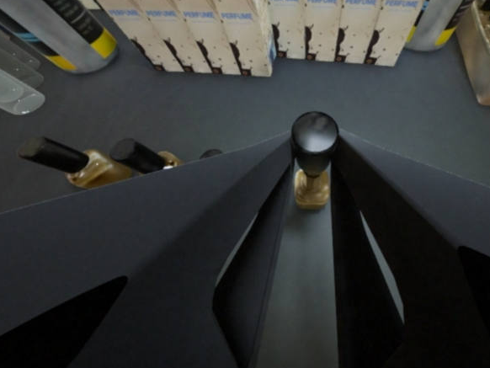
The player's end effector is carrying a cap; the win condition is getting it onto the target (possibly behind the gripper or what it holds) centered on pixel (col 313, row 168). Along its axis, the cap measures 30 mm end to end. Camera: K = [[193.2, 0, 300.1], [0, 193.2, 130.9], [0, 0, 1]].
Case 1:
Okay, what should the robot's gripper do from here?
Swing the cap's back end 7° further from the camera, pivoting on its bottom. Shift the cap 3.3 mm further from the camera. Then guide it straight on.
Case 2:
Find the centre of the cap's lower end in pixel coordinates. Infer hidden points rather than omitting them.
(313, 157)
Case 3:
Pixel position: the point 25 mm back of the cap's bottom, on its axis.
(314, 136)
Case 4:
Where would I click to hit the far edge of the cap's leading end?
(314, 141)
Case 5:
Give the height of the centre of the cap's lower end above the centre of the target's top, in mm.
23.9 mm
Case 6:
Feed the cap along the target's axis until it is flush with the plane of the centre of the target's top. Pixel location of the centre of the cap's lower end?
(312, 174)
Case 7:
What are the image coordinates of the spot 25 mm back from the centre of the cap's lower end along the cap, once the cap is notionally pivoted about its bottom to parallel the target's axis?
(315, 128)
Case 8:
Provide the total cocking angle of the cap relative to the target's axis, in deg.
7°
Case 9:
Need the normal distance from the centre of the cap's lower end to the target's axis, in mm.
3.3 mm
